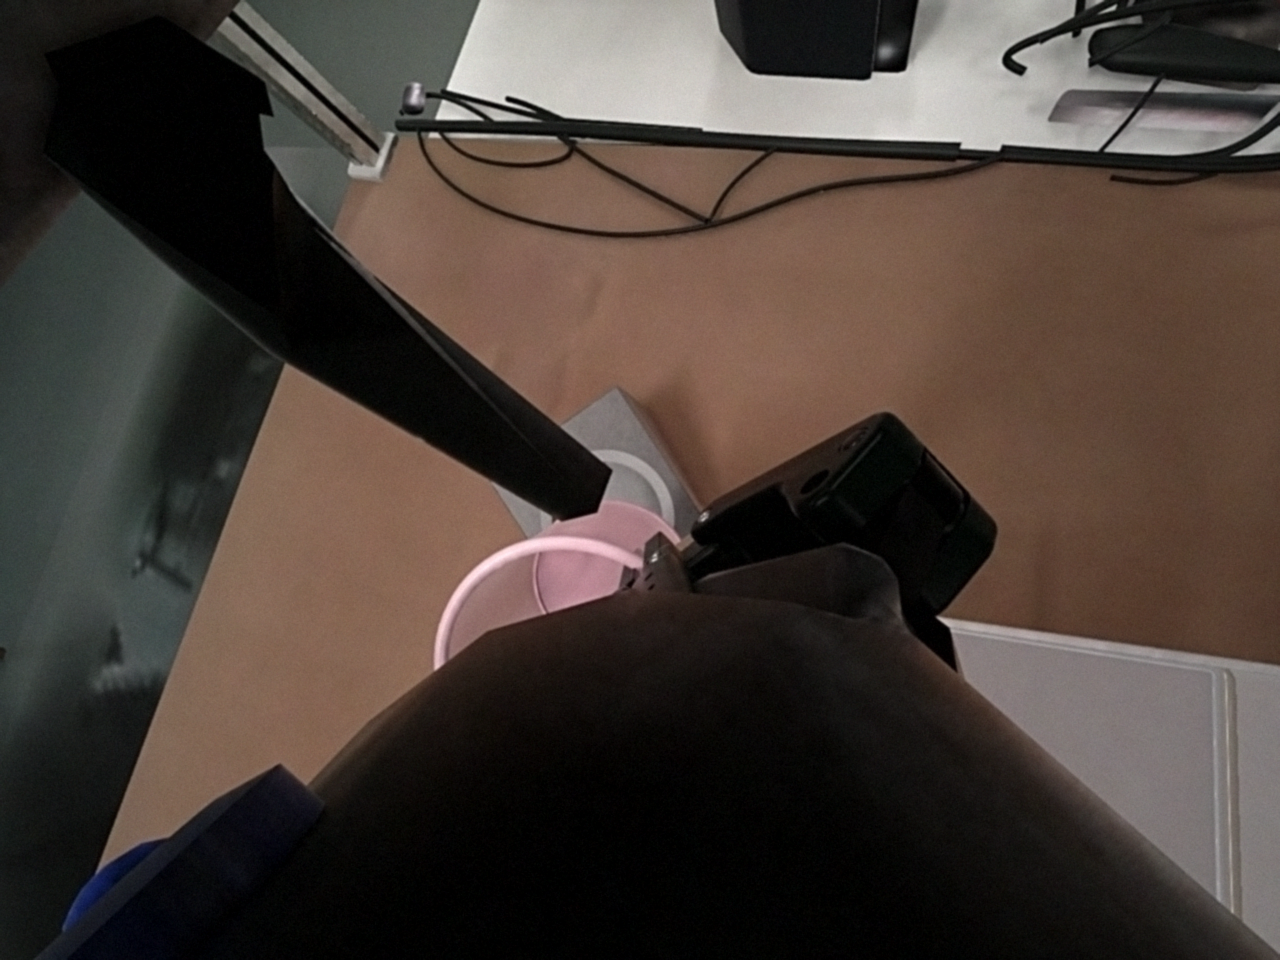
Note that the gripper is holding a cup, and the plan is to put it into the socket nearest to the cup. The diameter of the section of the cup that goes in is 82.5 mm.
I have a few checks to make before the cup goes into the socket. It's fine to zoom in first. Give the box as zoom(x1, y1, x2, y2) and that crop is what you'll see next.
zoom(550, 450, 830, 730)
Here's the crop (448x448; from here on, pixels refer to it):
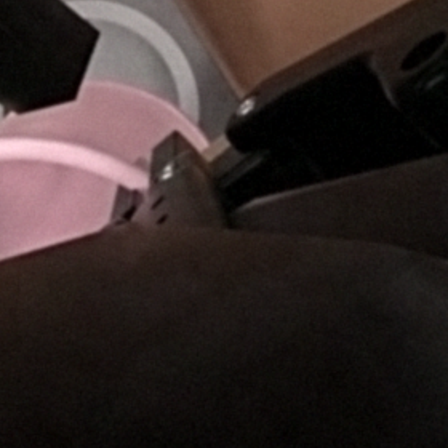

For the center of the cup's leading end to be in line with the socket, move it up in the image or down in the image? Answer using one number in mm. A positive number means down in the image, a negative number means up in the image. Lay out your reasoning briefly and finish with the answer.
Leading end at (100, 204), socket at (89, 108)
Gap along the axis ≈ 107.9 mm
Pushed straight in, it lands at (144, 139)
Its miss has a component of 29.7 px down in the image
Scale that way ≈ 2.13 px/mm
Offset = 29.7 / 2.13 = 13.9 mm
So: -13.9

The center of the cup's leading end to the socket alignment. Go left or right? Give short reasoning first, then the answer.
Leading end at (100, 204), socket at (89, 108)
Gap along the axis ≈ 107.9 mm
Pushed straight in, it lands at (144, 139)
Its miss has a component of 54.2 px right
Scale that way ≈ 2.13 px/mm
Offset = 54.2 / 2.13 = 25.4 mm
So: left

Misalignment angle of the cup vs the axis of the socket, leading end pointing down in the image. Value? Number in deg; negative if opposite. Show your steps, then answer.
Leading end at (100, 204)
20 mm back along its center line: (90, 225)
If it were straight, that would be at (87, 222)
The difference has a component of 3.3 px down in the image
At about 3.28 px/mm, that's 3.3 / 3.28 = 1.0 mm
Its rear end leans asin(1.0 / 20) = 3° that way, so its leading end points up in the image
So: -3
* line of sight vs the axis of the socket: 15 degrees
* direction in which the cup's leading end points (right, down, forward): [0.09, -0.13, 0.99]
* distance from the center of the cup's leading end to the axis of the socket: 29.0 mm
